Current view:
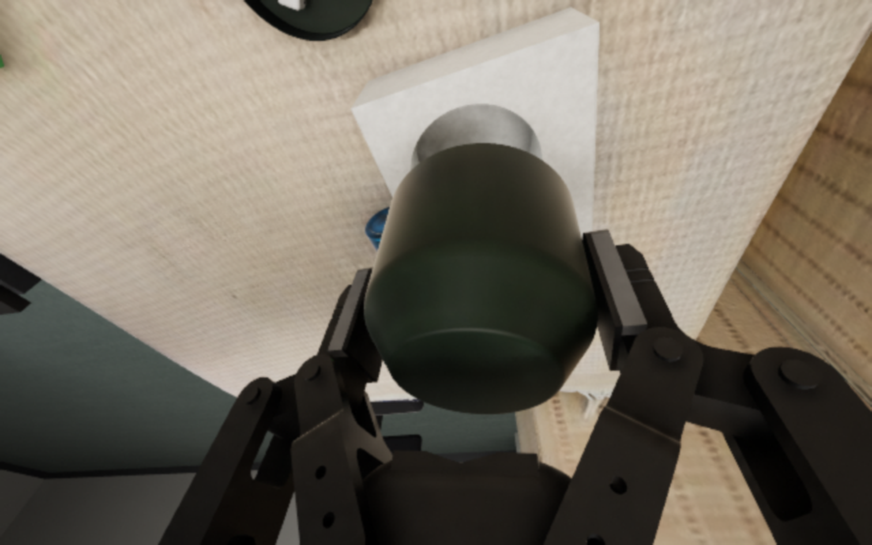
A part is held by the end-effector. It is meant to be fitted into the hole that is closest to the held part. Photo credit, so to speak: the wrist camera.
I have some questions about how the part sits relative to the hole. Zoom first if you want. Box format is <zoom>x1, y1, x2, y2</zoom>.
<zoom>220, 10, 730, 520</zoom>
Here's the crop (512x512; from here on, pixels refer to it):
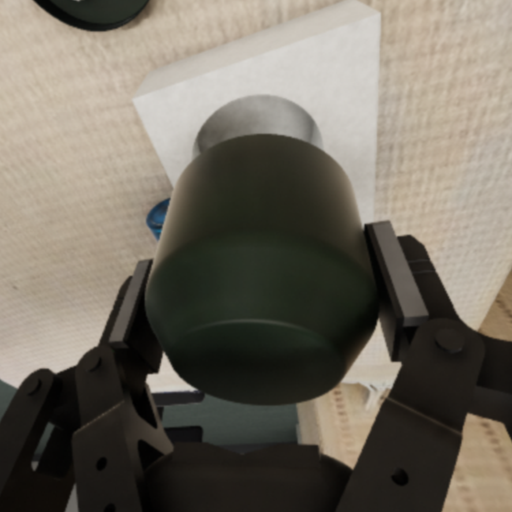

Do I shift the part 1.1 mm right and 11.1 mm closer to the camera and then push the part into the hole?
Not yet. That move goes the wrong way. Swing the part's rear end 4° right, pivoting on its leading end. Move the part 1.1 mm right and 11.1 mm farther from the camera. Then guide it straight in.

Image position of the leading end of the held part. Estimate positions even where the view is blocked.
(259, 223)

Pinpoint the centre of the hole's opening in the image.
(256, 164)

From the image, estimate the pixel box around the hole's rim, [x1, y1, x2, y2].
[192, 94, 323, 216]

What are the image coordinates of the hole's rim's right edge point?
(323, 155)

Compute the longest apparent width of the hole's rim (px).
134

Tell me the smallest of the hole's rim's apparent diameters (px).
120

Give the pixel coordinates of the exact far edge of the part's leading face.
(264, 284)

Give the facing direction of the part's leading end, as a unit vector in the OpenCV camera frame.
[0.11, -0.70, 0.70]

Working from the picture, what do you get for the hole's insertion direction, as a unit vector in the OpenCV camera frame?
[0.04, -0.71, 0.70]

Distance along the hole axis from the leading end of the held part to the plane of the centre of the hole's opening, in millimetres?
70.2 mm

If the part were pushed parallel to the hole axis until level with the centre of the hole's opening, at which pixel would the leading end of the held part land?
(253, 146)

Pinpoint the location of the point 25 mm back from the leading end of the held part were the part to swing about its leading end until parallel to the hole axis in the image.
(262, 266)

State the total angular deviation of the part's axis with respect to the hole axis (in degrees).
4
